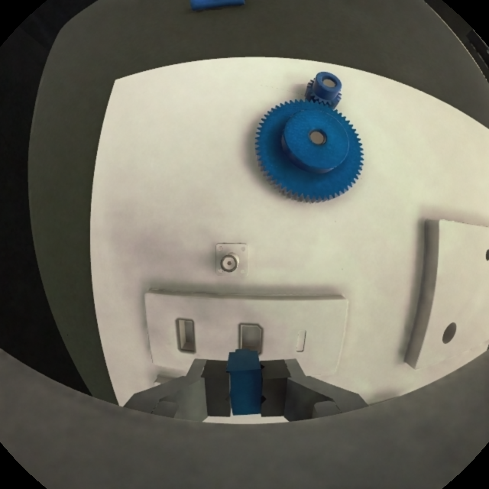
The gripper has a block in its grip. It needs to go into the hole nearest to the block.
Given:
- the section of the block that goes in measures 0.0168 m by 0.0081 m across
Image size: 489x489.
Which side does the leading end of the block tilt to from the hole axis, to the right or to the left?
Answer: left
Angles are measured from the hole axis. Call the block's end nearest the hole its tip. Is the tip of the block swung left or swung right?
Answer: It's swung left.
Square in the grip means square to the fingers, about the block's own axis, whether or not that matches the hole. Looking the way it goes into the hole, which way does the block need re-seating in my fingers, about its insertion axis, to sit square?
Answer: Clockwise
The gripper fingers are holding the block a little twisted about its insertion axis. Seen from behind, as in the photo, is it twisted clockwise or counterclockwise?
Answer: Counterclockwise
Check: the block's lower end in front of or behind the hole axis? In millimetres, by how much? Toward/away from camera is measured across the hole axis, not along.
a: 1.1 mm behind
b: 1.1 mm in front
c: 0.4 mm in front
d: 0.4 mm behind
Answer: a
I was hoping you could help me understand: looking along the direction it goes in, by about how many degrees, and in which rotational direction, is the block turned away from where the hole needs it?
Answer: 6.2° counterclockwise
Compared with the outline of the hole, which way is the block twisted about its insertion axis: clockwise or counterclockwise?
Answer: It's twisted counterclockwise.
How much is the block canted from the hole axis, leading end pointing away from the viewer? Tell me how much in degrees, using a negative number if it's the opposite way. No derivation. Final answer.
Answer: 7.8
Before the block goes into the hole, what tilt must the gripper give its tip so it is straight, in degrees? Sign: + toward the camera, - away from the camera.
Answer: +7.8°
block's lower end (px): [245, 364]
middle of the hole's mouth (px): [250, 341]
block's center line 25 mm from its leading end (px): [246, 393]
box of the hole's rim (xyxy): [240, 325, 261, 356]
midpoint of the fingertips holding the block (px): [245, 373]
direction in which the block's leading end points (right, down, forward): [-0.01, 0.09, 1.00]
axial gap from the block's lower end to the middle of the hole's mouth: 21.8 mm
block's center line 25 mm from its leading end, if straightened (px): [242, 399]
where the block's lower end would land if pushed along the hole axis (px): [247, 342]
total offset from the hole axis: 2.1 mm
